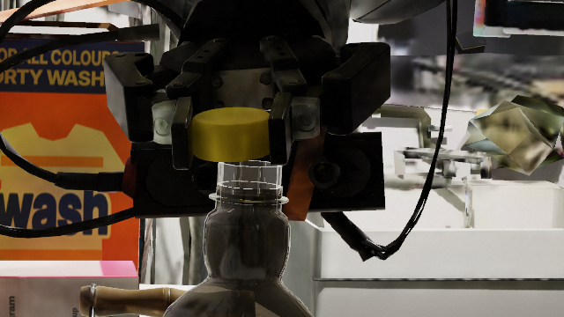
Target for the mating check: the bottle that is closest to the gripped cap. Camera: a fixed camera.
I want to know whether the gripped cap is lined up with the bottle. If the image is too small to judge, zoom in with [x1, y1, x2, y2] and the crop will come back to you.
[140, 30, 300, 190]
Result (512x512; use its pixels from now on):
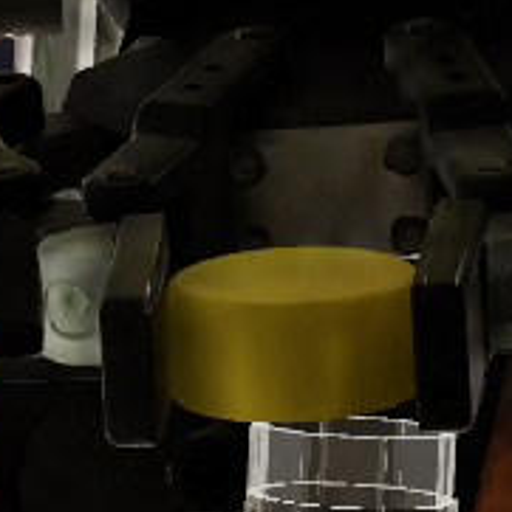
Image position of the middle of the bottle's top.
x=354, y=425
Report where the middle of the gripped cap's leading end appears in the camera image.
x=299, y=389
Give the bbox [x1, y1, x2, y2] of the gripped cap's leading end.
[172, 357, 425, 423]
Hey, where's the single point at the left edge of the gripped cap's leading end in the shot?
x=171, y=395
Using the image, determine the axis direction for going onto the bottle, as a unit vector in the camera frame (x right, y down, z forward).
[-0.04, 0.99, 0.10]
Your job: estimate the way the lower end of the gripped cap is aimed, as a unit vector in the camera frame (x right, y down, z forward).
[0.05, 0.96, 0.26]
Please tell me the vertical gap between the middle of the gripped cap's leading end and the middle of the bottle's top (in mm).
4.9 mm
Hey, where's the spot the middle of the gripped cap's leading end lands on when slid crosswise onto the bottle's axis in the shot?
x=355, y=389
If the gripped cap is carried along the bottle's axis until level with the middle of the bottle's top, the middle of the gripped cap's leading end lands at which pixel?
x=297, y=425
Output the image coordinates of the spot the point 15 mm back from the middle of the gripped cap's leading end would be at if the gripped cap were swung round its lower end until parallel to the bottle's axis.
x=303, y=279
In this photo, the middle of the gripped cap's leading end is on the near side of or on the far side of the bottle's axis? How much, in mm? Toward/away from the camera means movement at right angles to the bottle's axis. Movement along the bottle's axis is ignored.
Can't tell exactly from this view: somewhere between 6.0 mm to the near side and 10.0 mm to the far side. A closer look or another angle would help.
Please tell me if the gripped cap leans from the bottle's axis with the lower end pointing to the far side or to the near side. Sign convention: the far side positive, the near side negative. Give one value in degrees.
9
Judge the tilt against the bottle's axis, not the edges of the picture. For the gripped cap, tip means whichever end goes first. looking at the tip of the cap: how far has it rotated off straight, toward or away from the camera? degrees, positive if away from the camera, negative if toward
+9°
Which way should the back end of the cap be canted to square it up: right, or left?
It should be canted right.
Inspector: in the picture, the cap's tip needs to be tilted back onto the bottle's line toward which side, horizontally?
Left
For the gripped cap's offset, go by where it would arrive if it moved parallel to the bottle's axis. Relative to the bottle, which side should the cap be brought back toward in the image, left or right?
Right
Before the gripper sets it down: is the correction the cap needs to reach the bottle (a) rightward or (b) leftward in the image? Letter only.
a
